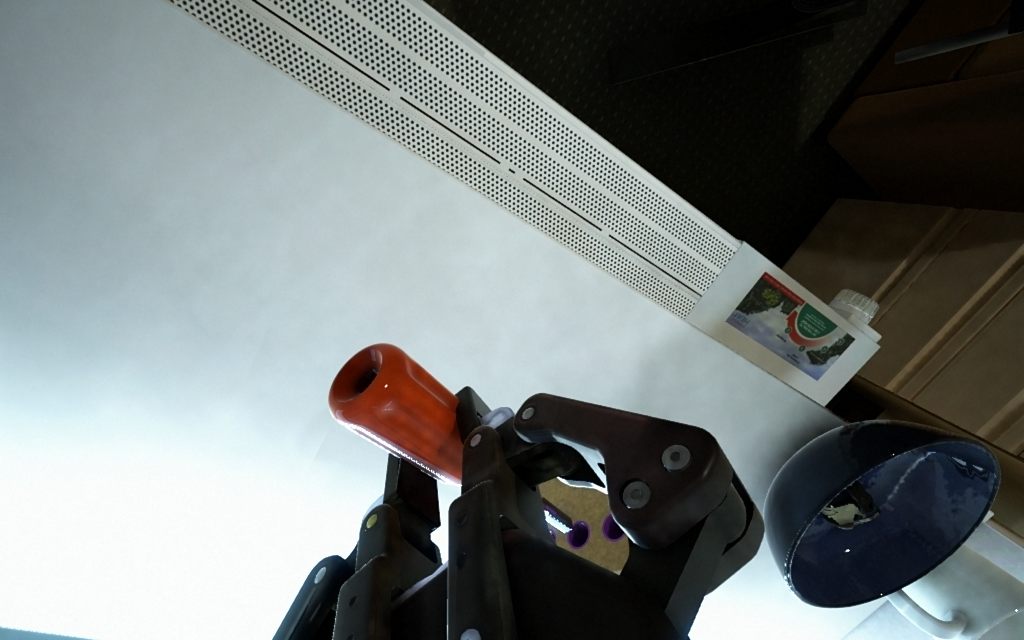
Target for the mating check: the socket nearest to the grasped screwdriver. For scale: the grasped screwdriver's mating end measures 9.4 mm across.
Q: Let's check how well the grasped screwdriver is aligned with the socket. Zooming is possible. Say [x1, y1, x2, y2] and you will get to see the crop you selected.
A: [510, 480, 610, 580]
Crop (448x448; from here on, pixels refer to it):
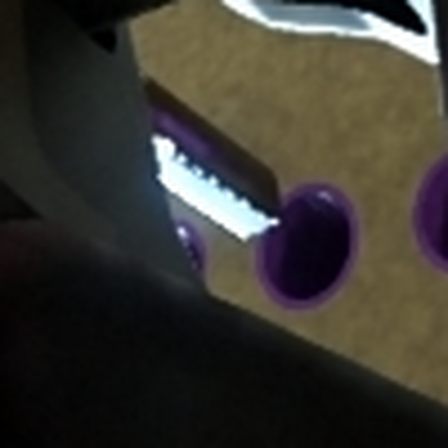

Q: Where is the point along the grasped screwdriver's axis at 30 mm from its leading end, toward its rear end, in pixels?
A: (195, 158)

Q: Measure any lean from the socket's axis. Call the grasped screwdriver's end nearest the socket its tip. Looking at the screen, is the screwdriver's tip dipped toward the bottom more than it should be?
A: No

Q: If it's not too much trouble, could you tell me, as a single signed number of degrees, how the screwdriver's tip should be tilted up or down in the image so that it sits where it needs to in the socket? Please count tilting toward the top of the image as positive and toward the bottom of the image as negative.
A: -2°

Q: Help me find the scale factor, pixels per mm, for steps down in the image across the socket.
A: 7.4

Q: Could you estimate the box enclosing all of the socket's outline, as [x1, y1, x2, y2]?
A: [263, 192, 351, 299]

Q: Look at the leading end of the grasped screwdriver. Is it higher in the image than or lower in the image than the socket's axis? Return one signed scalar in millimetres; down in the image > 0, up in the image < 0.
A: 0

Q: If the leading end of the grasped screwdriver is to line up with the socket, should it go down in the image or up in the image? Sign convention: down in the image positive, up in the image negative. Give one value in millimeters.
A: 0

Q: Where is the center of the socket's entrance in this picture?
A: (307, 244)

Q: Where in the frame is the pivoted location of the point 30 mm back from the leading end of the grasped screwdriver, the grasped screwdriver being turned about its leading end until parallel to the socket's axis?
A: (156, 114)

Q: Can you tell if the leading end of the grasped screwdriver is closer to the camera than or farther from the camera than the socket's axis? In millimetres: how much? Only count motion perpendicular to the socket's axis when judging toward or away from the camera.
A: Farther, 1 mm

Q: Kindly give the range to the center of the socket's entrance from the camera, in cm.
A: 28.6 cm

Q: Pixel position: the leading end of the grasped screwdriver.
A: (279, 218)

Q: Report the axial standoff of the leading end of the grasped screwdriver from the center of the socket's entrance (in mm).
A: 6 mm

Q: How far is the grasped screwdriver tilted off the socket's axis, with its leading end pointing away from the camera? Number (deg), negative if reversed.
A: 17

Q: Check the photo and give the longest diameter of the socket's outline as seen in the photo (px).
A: 110 px

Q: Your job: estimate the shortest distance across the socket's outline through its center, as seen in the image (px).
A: 83 px

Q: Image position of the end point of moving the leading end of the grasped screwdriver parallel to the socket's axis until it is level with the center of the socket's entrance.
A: (304, 239)

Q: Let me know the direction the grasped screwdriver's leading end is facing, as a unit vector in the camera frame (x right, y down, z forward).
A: [0.47, 0.61, 0.63]

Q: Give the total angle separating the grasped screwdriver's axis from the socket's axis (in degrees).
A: 17 degrees
